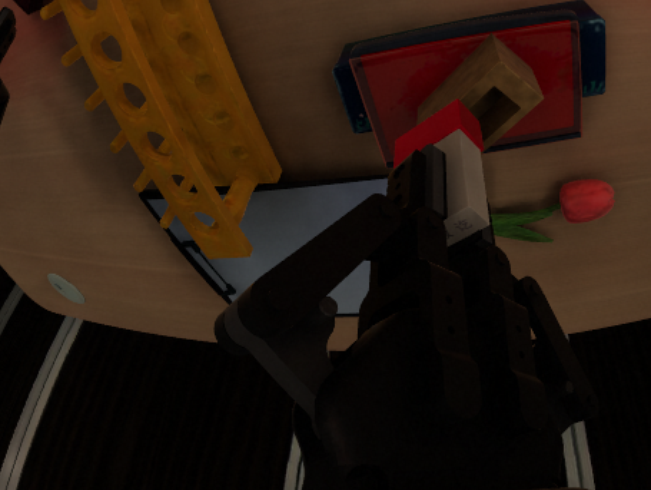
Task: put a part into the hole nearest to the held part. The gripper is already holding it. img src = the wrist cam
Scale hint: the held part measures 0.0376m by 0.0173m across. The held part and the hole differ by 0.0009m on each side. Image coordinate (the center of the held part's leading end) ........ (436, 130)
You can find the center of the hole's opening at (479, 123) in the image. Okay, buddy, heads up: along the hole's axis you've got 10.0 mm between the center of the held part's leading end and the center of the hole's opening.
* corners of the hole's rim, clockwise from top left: (439, 137), (494, 85), (521, 108), (466, 156)
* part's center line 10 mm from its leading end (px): (437, 144)
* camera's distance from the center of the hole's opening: 21.8 cm
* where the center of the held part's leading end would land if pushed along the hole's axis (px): (436, 119)
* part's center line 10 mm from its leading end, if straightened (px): (437, 143)
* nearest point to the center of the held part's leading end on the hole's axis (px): (481, 134)
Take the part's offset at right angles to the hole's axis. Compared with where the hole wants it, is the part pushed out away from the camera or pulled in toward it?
Pulled in
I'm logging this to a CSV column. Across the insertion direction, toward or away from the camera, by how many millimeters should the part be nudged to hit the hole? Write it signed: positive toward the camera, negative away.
-4.7
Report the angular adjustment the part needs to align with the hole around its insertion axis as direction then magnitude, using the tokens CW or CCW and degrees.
CCW 10.8
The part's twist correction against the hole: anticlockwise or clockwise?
The twist correction is anticlockwise.
